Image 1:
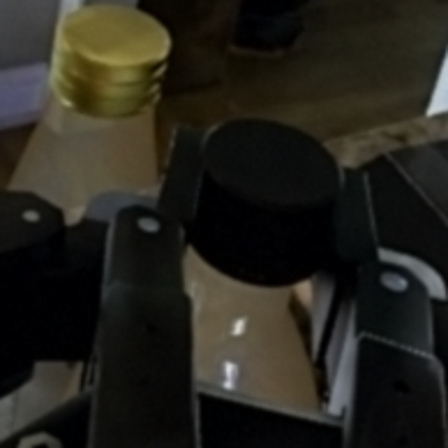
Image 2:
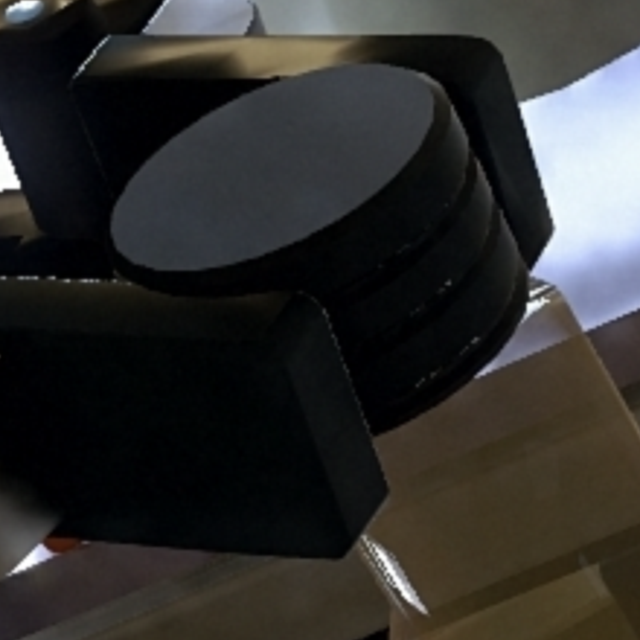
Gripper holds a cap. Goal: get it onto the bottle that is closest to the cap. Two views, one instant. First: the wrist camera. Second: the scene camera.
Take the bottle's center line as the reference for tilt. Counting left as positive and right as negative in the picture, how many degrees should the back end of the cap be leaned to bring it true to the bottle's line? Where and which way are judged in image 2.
4°
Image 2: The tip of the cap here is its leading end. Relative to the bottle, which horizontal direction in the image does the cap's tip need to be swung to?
Right
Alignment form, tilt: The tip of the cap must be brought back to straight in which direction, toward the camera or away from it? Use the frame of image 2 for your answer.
The tip must be brought back 3° toward the camera.
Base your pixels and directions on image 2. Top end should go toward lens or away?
away
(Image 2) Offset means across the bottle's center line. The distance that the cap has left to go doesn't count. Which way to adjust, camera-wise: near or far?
Near.
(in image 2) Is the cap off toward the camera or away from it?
away
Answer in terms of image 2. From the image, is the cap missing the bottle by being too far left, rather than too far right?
Yes
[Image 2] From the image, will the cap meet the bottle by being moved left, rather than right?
No
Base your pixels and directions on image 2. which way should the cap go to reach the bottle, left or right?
right
